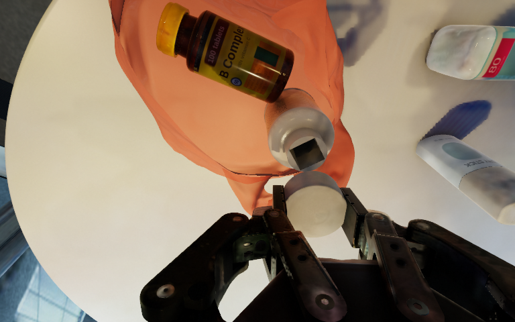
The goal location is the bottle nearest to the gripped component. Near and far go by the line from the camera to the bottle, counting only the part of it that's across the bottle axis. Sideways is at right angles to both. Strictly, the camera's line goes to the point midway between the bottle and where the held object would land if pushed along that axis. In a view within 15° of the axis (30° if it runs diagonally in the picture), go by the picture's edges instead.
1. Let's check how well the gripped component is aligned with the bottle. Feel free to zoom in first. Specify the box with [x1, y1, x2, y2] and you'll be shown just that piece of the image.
[240, 100, 390, 250]
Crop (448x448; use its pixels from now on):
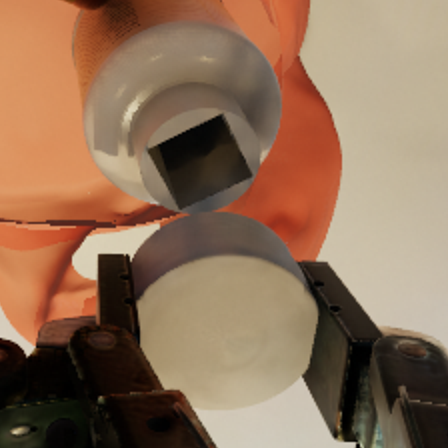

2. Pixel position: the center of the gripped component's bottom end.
(210, 286)

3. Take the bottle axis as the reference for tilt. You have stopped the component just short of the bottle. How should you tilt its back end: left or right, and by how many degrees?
Right, 3°

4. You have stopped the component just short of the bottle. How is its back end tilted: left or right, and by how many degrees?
Left, 3°

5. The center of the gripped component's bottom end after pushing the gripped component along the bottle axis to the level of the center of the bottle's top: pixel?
(182, 206)

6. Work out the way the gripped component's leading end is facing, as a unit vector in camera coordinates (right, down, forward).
[0.05, -0.43, 0.90]

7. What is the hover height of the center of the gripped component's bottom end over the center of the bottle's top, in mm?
33.5

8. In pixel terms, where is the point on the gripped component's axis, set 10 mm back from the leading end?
(216, 311)

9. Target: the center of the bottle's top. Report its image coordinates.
(200, 163)

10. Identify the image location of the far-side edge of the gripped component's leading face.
(234, 349)

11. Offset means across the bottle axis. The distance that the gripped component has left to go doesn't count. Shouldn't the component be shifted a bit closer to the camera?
Yes

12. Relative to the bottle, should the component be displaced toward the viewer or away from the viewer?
Toward the viewer

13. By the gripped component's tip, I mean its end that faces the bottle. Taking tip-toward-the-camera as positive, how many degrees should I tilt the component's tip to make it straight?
7 degrees
